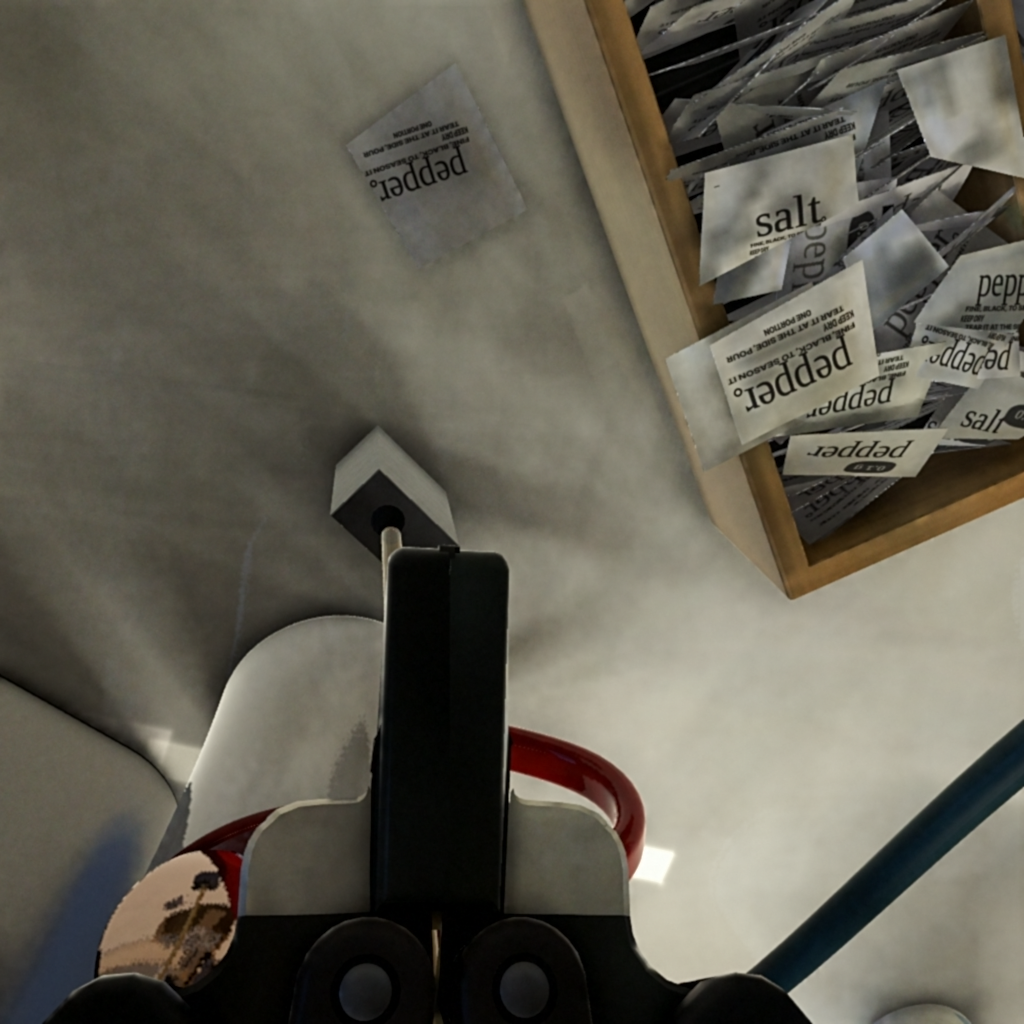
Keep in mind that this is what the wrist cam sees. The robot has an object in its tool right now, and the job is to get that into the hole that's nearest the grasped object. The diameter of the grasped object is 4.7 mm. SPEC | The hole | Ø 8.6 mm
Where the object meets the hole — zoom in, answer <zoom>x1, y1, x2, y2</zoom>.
<zoom>340, 480, 440, 580</zoom>
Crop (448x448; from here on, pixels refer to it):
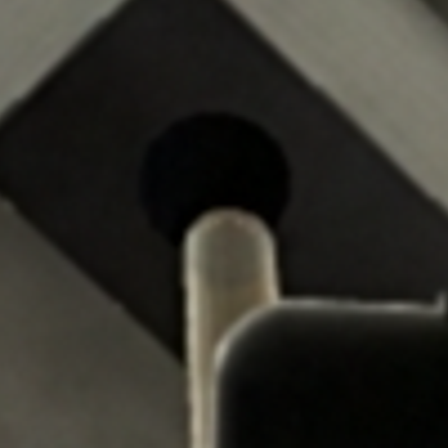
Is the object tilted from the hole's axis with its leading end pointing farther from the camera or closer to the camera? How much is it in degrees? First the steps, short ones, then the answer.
If it were straight, the object would be seen about 20° from end-on
It's seen about 20° from end-on
Its back end leans 20 - 20 = 0°
Final answer: 0 degrees
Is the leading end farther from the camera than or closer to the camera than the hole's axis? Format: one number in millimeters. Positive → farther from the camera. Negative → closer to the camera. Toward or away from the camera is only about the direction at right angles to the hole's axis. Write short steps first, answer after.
Leading end at [228, 244], hole at [214, 184]
Gap along the axis ≈ 5.1 mm
Pushed straight in, it lands at [226, 214]
Its miss has a component of 31.1 px farther from the camera
Scale that way ≈ 16.58 px/mm
Offset = 31.1 / 16.58 = 1.9 mm
Final answer: 1.9
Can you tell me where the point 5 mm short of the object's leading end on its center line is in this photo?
[230, 276]
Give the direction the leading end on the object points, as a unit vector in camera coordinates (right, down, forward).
[-0.14, -0.33, 0.94]
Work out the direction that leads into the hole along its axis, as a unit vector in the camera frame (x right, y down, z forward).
[-0.14, -0.32, 0.94]
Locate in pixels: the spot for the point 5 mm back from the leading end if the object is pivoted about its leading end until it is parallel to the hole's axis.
[230, 275]
